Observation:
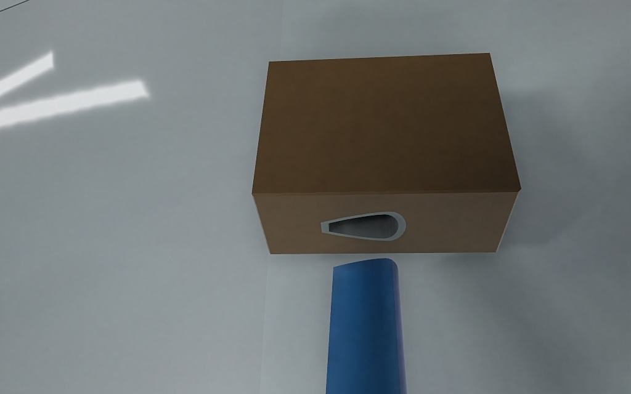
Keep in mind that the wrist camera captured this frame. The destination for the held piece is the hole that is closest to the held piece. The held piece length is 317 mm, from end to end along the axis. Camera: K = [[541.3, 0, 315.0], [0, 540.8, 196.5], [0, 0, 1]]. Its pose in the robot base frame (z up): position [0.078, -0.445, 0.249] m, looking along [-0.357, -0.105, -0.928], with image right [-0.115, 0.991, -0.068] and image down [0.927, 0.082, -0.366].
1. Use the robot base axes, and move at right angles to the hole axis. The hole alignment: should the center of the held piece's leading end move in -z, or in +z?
-z
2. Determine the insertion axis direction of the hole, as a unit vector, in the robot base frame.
[-0.96, -0.09, -0.25]
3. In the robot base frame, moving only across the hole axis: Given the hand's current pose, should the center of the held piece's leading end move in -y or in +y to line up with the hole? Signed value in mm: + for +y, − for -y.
-0.3
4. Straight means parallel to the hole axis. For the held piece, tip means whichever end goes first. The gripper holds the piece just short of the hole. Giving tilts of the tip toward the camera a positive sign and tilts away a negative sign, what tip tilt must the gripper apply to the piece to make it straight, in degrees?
+17.4°
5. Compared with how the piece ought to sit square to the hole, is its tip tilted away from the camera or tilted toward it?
Away from the camera
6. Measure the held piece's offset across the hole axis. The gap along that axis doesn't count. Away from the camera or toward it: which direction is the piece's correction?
Away from the camera.
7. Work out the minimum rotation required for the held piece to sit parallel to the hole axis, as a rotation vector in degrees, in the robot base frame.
[-2, 17, 1]
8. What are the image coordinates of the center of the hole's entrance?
(363, 227)
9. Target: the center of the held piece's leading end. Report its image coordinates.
(365, 271)
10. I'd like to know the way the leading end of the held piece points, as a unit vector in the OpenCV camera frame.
[0.07, -0.60, 0.80]
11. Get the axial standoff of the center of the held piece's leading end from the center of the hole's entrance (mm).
11.8 mm
